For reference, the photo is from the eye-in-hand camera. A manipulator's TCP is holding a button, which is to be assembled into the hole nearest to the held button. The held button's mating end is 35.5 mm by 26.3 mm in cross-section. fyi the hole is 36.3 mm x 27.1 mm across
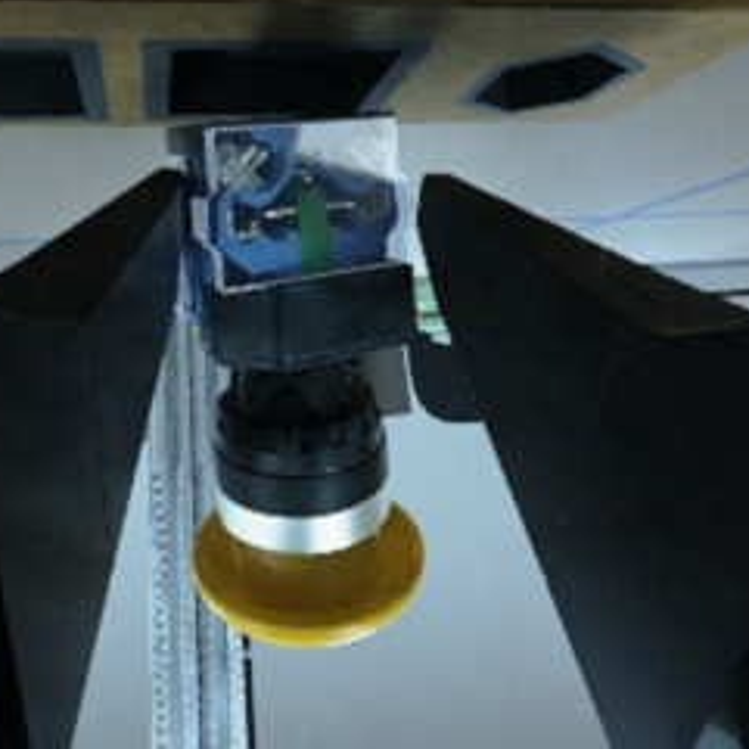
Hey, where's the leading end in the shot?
[274, 119]

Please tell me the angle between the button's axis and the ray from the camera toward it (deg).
89°

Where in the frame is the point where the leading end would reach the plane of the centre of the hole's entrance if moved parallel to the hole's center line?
[271, 86]

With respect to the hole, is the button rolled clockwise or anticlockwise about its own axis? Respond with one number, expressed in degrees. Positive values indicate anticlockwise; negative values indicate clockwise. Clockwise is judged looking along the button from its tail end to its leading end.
-11

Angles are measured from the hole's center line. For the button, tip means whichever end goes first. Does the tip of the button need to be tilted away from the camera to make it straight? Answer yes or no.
yes

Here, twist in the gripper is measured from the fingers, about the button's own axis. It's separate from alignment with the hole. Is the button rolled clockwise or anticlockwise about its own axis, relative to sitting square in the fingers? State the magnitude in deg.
clockwise, 19°

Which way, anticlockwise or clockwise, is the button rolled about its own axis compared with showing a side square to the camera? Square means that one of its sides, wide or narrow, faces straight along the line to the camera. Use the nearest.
clockwise

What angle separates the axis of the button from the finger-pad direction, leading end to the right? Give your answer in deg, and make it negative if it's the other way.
-5

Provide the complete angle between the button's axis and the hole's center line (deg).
20°
